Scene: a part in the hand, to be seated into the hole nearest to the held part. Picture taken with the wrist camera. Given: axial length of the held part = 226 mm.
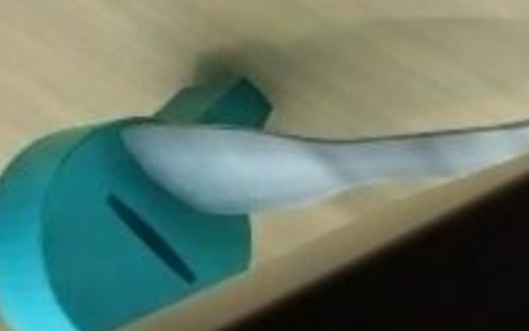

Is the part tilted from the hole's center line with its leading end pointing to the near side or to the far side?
far side

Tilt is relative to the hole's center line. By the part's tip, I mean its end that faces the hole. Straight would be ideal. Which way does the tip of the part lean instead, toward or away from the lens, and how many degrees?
Away from the lens, 3°

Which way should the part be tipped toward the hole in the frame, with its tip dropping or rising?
dropping
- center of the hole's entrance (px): [152, 239]
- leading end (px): [149, 170]
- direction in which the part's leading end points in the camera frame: [-0.65, 0.03, 0.76]
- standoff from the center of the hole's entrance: 2 mm
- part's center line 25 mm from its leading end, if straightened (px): [230, 159]
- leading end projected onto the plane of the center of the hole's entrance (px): [144, 171]
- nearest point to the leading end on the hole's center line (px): [158, 238]
